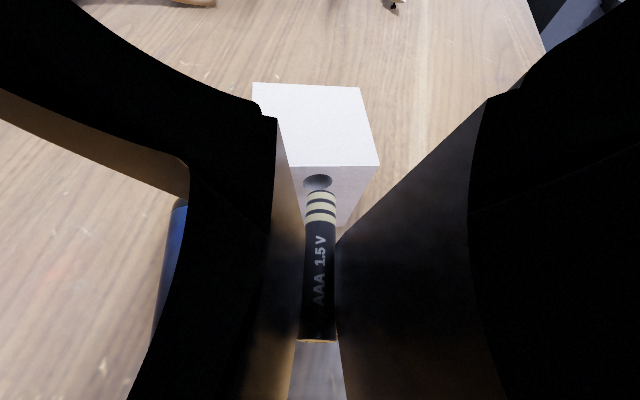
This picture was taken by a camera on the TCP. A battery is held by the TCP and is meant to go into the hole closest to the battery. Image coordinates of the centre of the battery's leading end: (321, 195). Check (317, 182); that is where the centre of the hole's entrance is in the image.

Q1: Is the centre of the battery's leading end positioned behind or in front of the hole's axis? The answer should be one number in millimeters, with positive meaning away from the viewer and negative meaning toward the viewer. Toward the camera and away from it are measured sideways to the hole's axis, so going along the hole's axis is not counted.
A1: -3
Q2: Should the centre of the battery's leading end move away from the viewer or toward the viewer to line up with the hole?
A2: away
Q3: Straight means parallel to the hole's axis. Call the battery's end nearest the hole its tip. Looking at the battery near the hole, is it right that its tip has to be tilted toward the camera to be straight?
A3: Yes
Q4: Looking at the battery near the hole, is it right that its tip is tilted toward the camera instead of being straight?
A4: No
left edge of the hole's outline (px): (302, 184)
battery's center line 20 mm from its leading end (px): (319, 249)
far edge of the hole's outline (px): (318, 190)
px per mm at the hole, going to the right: 2.7
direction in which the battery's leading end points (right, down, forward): [0.03, -0.83, 0.56]
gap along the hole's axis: 7 mm
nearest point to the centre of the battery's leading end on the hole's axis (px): (319, 200)
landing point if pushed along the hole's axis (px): (319, 177)
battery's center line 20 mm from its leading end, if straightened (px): (328, 251)
